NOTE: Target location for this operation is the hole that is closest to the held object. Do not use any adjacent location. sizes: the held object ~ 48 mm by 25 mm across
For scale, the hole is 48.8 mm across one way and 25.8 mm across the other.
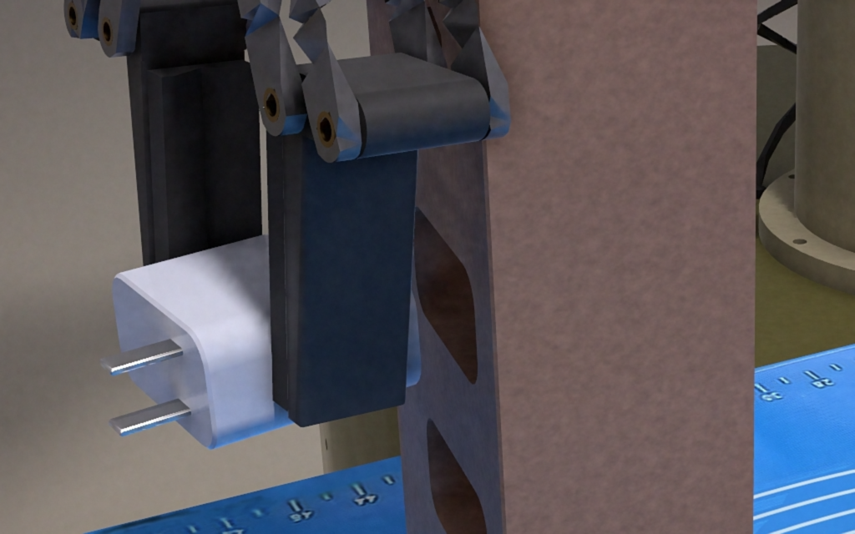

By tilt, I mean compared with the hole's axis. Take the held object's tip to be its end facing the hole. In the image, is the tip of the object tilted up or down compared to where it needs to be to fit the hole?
up
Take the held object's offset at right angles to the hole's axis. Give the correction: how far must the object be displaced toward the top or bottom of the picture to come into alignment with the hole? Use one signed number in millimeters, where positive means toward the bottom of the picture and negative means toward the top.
+1 mm
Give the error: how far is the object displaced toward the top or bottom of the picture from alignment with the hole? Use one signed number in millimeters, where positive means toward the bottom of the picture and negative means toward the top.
-1 mm
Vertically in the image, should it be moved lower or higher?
Lower
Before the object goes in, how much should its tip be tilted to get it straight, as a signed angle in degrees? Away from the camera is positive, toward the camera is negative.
-14°
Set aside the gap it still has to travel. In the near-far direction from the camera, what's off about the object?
It's too far from the camera.
